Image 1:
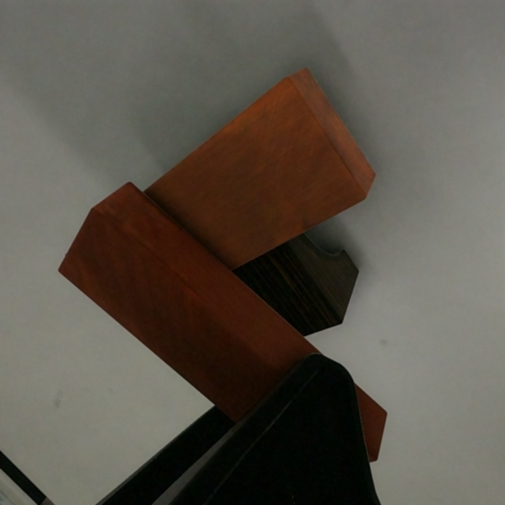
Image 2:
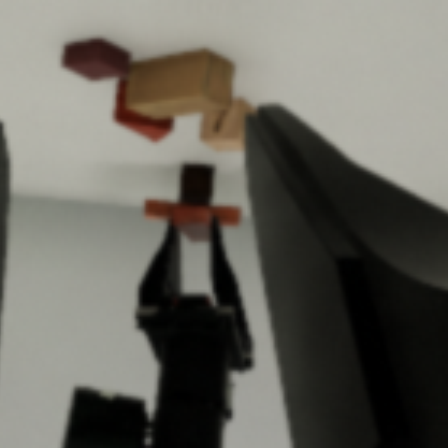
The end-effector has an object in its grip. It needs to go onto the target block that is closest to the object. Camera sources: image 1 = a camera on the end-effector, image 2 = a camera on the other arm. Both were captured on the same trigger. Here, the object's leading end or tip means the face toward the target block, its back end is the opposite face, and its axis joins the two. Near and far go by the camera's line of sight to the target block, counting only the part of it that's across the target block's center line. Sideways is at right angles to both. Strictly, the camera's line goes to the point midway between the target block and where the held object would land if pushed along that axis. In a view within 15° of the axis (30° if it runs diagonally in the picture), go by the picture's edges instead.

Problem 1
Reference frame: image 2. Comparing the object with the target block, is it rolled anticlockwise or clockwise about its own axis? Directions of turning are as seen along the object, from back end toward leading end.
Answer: Anticlockwise
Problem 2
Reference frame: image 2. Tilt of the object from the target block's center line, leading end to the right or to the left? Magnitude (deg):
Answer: Left, 5.2°
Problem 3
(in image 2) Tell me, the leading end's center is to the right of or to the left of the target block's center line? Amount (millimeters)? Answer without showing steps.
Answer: Right, 3.7 mm
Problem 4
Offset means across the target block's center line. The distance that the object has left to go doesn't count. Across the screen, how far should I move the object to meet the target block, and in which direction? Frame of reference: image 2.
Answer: 3.7 mm to the left
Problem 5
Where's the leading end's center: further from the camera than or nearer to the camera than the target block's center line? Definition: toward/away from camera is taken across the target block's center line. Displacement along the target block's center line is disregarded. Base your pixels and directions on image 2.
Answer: Further
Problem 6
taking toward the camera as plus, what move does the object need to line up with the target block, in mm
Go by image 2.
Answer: +3.7 mm
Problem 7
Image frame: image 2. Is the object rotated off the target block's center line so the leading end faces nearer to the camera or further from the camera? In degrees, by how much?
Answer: Further, 2.3°
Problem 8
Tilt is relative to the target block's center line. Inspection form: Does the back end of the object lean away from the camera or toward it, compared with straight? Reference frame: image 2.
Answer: The back end leans 2.3° toward the camera.
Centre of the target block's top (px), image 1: (271, 296)
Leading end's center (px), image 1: (234, 323)
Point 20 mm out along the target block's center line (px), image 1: (246, 340)
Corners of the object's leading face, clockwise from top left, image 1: (130, 178), (389, 412), (317, 436), (92, 241)
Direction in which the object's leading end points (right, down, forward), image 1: [0.40, -0.55, 0.73]
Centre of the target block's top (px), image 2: (195, 199)
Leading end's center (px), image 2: (198, 217)
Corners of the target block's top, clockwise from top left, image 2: (179, 194), (213, 197), (210, 204), (178, 201)
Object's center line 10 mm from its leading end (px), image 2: (198, 228)
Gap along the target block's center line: 15.4 mm
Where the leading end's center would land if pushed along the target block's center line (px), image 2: (199, 200)
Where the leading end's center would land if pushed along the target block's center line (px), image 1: (254, 291)
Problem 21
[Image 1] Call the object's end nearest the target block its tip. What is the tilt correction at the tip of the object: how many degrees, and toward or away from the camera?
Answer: 5.7° away from the camera
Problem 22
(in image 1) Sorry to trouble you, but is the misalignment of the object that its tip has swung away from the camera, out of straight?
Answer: No
